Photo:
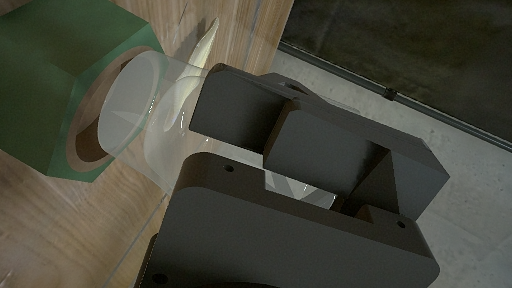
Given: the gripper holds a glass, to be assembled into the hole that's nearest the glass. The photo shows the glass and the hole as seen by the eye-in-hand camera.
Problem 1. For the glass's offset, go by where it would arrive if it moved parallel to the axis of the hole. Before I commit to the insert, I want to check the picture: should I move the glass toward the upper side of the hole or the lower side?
Move it toward the lower side in the picture.

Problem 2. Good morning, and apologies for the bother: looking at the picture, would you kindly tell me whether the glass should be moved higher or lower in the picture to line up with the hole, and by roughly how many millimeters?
Lower, by 7.4 mm

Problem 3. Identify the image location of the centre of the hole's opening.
(118, 110)

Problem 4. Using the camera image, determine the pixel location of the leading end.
(131, 101)

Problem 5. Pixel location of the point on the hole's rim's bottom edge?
(87, 162)

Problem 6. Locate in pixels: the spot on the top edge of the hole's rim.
(149, 60)

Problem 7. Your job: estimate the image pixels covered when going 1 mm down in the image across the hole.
1.9

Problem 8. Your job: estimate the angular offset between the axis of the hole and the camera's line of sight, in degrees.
66.6 degrees

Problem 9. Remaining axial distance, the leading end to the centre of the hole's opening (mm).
3.2 mm

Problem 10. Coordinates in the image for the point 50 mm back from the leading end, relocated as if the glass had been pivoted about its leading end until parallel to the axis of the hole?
(214, 148)
